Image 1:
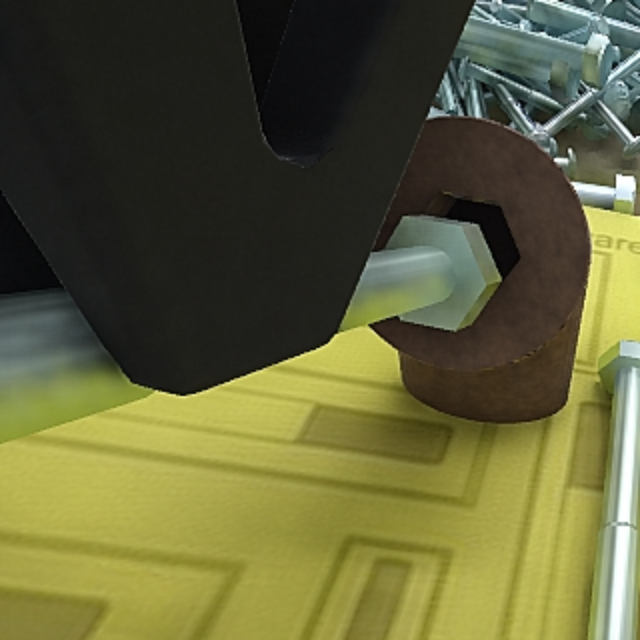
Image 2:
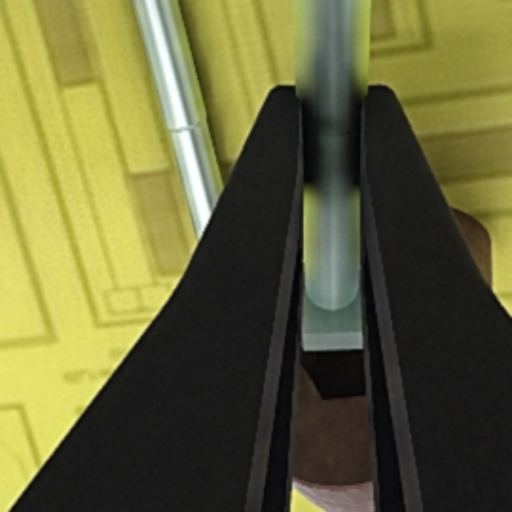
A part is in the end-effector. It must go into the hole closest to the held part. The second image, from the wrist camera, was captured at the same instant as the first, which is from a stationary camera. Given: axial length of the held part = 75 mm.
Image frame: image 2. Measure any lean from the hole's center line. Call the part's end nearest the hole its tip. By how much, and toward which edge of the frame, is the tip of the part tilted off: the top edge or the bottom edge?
8° toward the bottom edge

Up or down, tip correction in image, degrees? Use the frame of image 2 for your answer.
Up 8°

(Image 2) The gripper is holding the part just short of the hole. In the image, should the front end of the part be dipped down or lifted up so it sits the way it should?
up

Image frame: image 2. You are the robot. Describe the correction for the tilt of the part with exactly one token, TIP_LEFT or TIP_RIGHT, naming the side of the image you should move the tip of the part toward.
TIP_RIGHT

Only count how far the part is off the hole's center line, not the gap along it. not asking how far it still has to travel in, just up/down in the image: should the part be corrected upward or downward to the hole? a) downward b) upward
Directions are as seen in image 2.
a

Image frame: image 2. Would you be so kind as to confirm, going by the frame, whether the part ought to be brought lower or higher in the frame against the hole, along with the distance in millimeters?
Lower, 2.9 mm
